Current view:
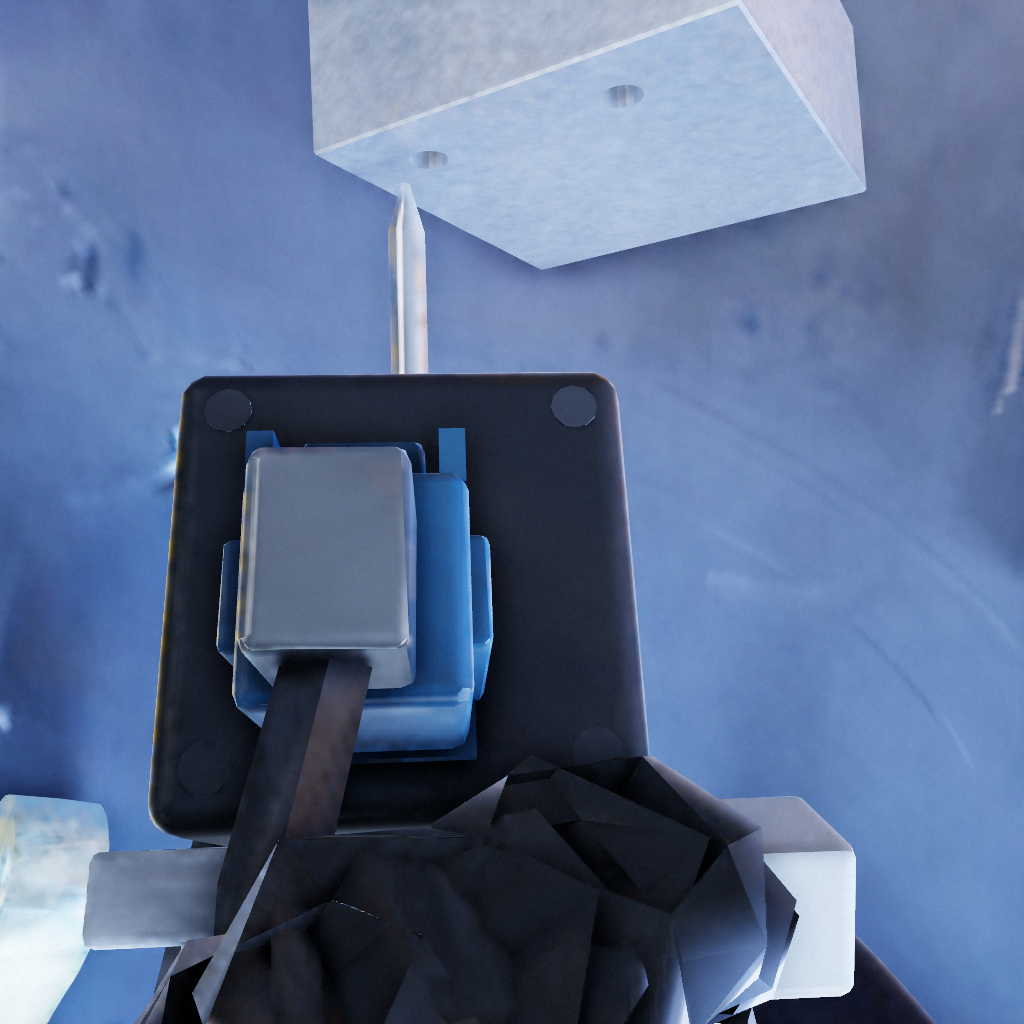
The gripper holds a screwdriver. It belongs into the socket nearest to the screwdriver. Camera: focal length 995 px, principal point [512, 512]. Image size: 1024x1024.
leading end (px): [405, 184]
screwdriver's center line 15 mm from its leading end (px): [407, 275]
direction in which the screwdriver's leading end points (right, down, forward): [-0.02, -1.00, 0.04]
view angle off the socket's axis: 66°
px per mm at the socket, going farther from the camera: 2.6
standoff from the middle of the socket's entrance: 6 mm
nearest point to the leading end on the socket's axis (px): [430, 192]
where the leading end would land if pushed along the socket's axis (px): [403, 151]
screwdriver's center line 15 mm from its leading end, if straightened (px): [409, 274]
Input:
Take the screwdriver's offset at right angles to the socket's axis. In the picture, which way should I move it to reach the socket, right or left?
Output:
right
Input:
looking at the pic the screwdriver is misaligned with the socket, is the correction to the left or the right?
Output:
to the right
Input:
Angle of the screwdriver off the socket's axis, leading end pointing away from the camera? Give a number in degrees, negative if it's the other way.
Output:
-2
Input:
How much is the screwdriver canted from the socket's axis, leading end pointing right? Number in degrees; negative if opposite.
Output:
+1
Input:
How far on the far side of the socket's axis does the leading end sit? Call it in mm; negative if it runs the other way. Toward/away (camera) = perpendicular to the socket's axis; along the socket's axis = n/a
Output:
-3
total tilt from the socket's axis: 3°
